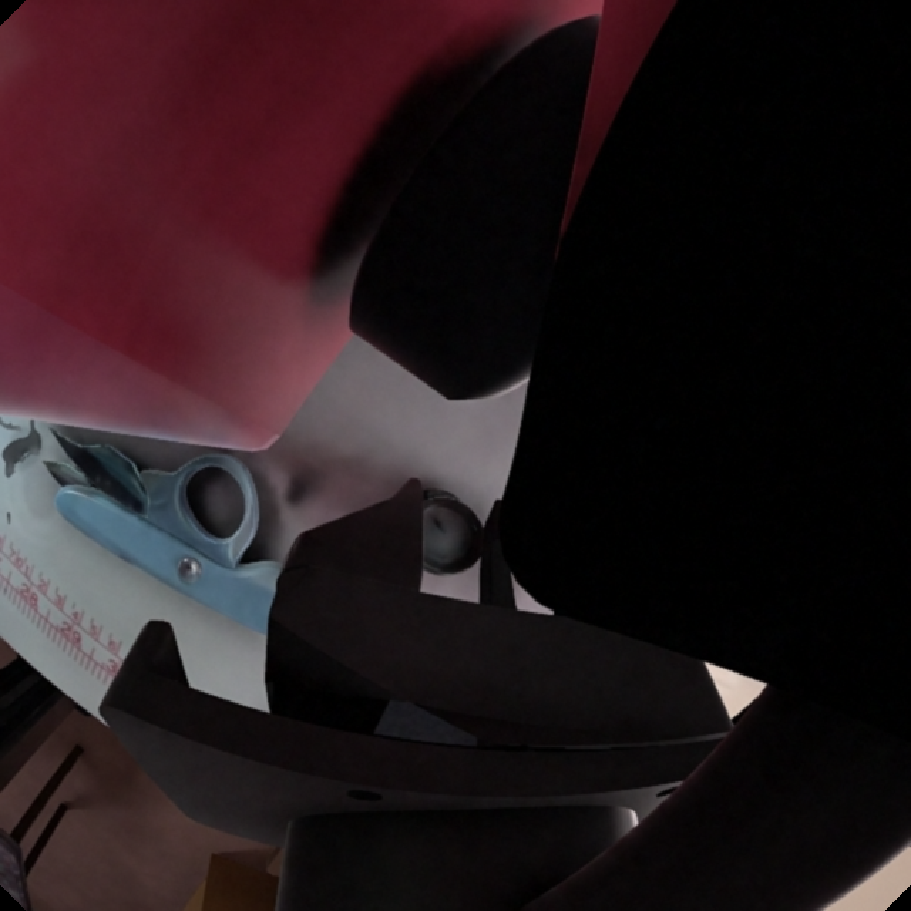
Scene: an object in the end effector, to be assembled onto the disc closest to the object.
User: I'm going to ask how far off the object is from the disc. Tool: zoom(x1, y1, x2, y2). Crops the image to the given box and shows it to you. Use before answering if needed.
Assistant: zoom(340, 430, 520, 610)
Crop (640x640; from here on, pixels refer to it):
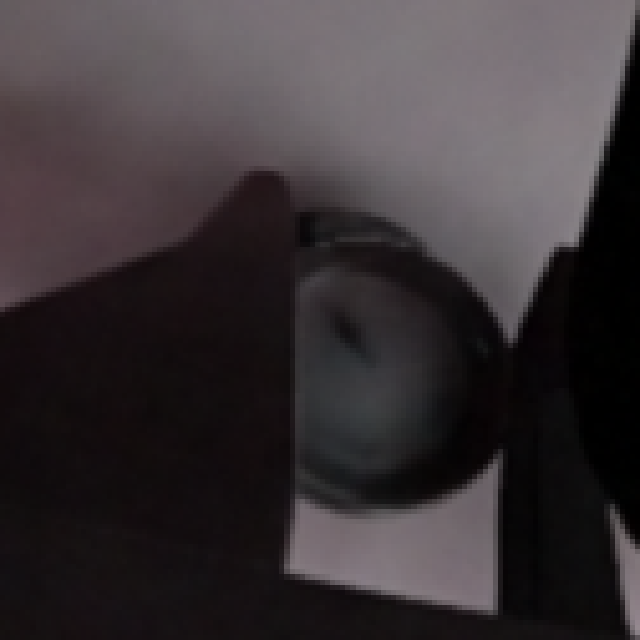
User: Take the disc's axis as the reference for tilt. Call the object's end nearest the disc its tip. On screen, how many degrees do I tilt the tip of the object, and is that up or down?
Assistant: 28°, up
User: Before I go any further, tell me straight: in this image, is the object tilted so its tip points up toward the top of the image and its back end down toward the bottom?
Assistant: No
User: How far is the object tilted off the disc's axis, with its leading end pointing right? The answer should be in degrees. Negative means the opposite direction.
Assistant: -1
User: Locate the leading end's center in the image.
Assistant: [370, 380]
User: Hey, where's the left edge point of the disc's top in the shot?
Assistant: [189, 359]
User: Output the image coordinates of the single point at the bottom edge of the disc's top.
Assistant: [334, 493]
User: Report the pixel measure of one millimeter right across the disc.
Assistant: 9.6
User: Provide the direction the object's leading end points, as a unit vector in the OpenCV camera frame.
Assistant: [-0.26, 0.48, 0.84]
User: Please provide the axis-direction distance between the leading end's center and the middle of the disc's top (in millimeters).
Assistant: 15.6 mm
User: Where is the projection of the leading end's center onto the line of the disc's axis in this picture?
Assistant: [372, 379]
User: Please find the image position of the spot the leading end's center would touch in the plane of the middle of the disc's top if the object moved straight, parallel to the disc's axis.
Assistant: [331, 354]
